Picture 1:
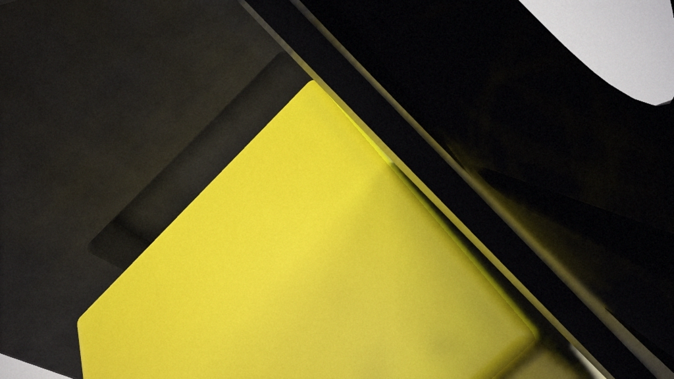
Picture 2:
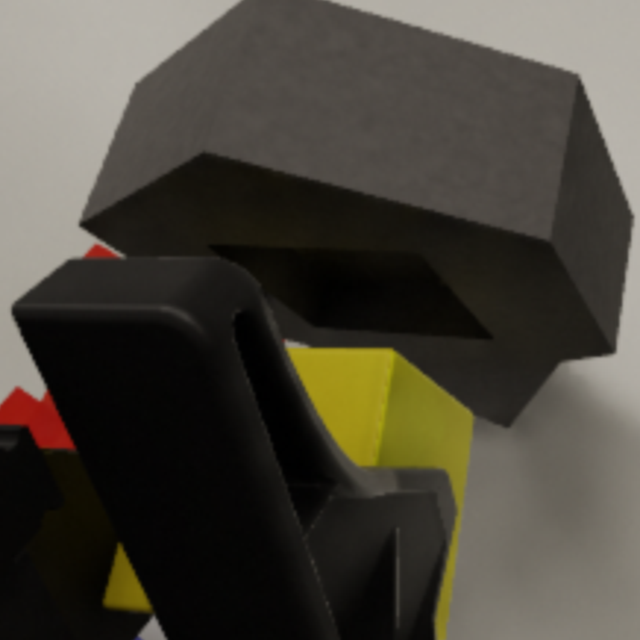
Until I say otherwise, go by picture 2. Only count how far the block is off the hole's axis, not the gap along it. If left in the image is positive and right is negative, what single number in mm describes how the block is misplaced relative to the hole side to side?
+0.7 mm

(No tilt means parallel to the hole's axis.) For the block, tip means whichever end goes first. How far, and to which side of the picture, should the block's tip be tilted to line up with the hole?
4° to the right

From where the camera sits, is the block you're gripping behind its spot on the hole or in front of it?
In front

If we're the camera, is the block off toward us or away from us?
toward us

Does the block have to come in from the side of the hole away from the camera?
No
